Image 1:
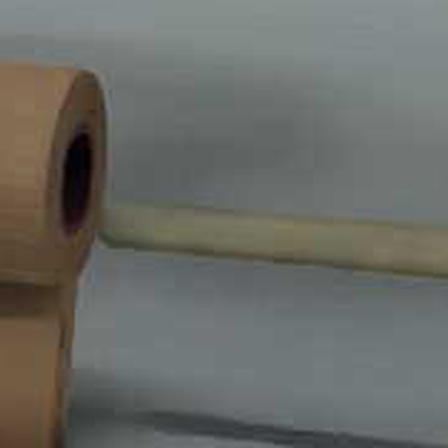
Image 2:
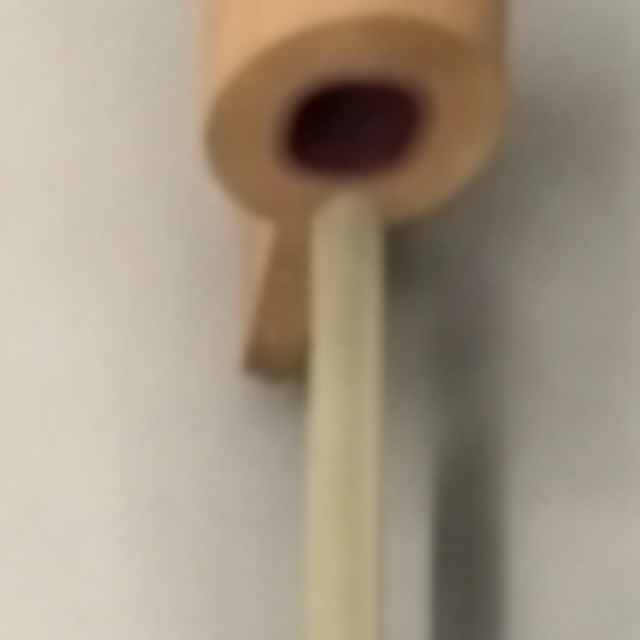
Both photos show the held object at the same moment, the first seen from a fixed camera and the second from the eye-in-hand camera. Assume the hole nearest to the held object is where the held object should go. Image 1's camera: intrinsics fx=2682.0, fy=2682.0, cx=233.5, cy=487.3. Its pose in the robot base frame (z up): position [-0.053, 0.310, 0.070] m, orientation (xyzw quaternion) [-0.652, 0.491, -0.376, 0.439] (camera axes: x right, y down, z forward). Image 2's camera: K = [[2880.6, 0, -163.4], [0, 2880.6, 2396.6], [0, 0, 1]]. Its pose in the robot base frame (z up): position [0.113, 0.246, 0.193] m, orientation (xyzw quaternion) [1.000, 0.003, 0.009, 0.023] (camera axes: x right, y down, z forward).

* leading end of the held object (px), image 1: [103, 223]
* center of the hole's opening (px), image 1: [77, 179]
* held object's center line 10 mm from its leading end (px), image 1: [227, 233]
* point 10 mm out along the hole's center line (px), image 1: [200, 193]
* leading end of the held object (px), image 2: [348, 210]
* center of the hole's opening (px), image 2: [352, 128]
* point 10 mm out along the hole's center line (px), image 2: [350, 309]
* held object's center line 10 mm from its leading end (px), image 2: [347, 383]
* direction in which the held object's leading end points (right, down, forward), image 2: [0.00, -1.00, -0.02]
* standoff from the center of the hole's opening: 2.2 mm
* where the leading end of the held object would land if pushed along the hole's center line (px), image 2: [349, 171]
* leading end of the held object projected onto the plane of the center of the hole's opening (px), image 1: [77, 220]

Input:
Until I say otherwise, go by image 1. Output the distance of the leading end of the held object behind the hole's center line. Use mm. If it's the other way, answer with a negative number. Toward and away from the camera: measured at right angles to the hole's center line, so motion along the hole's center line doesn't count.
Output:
1.3

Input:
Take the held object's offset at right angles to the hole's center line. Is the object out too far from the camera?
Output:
Yes

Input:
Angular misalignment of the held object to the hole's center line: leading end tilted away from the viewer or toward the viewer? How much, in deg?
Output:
away, 0.4°

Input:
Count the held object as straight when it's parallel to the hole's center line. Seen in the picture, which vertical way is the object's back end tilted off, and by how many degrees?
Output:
Up, 1.7°
